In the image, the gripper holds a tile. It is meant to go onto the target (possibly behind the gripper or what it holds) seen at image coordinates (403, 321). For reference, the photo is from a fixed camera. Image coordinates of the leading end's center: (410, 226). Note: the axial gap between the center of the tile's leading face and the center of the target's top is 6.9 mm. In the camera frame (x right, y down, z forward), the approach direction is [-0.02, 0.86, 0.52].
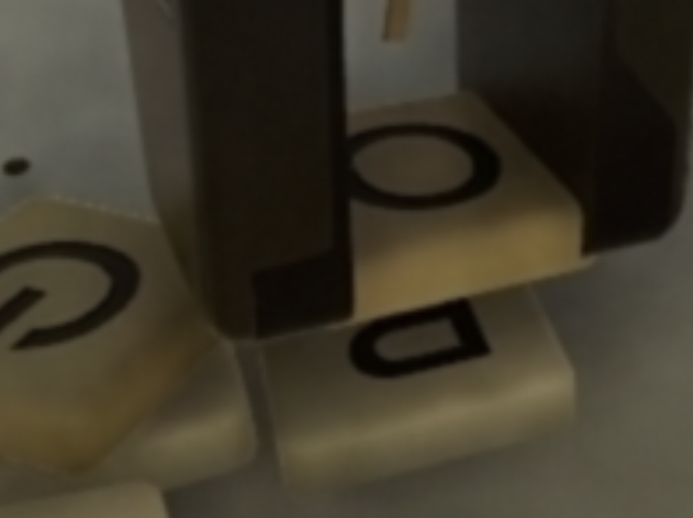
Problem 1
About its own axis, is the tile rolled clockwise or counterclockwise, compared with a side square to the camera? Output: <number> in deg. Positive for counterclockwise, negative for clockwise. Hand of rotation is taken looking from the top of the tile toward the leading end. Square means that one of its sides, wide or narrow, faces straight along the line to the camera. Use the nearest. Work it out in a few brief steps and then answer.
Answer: Across its leading end, its midline runs from (265, 256) to (541, 198)
Square to the camera, that would run from (260, 230) to (554, 222)
So it's rolled about 20° counterclockwise
Final answer: 20

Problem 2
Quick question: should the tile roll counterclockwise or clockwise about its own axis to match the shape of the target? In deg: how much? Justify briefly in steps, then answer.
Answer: Across its leading end, its midline runs from (265, 256) to (541, 198)
Matched to the target, that would run from (261, 245) to (548, 208)
So it's rolled about 8° counterclockwise
Final answer: 8 deg clockwise

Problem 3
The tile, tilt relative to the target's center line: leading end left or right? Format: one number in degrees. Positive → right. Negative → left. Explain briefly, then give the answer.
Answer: Leading end at (410, 226)
10 mm back along its center line: (408, 87)
If it were straight, that would be at (397, 91)
The difference has a component of 12.2 px right
At about 16.59 px/mm, that's 12.2 / 16.59 = 0.7 mm
Its top leans asin(0.7 / 10) = 4° that way, so its leading end points left
Final answer: -4
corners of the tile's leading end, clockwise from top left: (228, 187), (487, 140), (605, 267), (309, 339)
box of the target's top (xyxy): [242, 219, 582, 452]
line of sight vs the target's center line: 52 deg
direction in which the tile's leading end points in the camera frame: [-0.08, 0.88, 0.46]
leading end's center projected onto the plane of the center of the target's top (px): (419, 309)
